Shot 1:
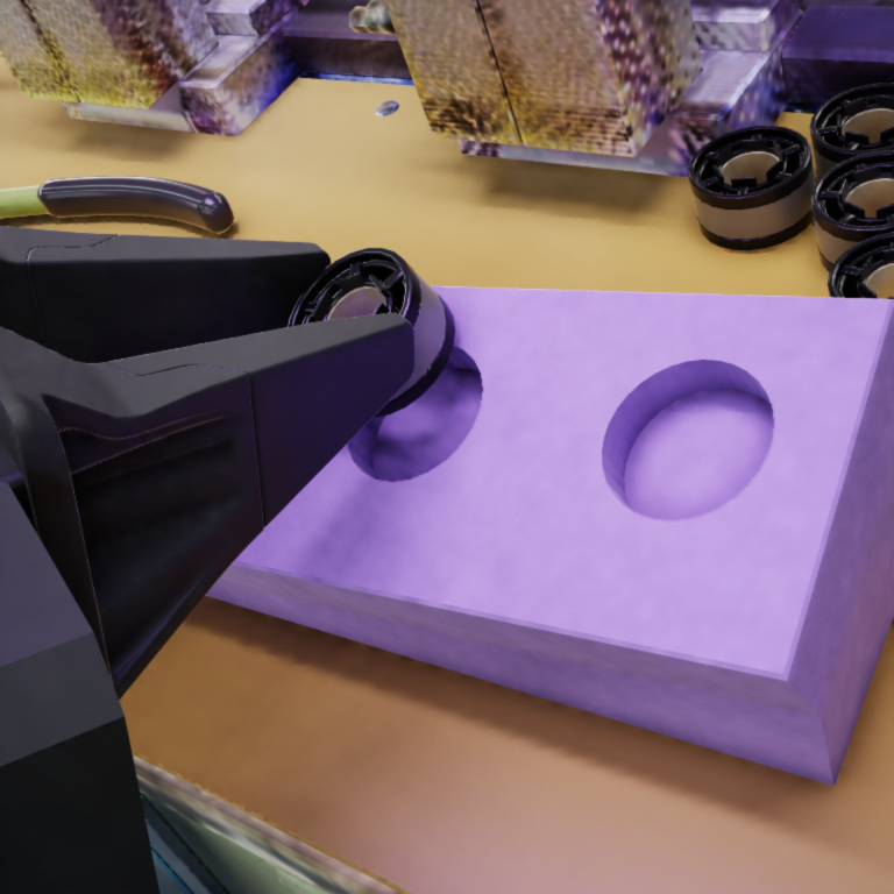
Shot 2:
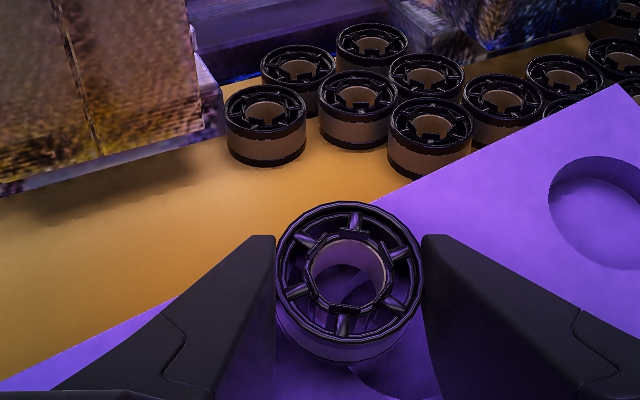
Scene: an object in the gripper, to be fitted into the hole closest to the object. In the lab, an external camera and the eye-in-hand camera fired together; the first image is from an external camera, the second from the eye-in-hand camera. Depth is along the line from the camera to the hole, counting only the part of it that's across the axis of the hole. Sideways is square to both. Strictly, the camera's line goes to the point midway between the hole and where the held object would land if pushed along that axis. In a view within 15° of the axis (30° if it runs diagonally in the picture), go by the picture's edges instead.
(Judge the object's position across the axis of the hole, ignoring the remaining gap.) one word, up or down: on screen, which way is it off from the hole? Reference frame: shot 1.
up
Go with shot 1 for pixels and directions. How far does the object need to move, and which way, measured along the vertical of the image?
4.8 mm toward the bottom
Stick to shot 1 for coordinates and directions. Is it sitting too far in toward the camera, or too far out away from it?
Too far out away from it
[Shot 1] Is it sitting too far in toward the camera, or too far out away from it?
Too far out away from it
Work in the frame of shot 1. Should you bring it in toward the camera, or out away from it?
In toward the camera
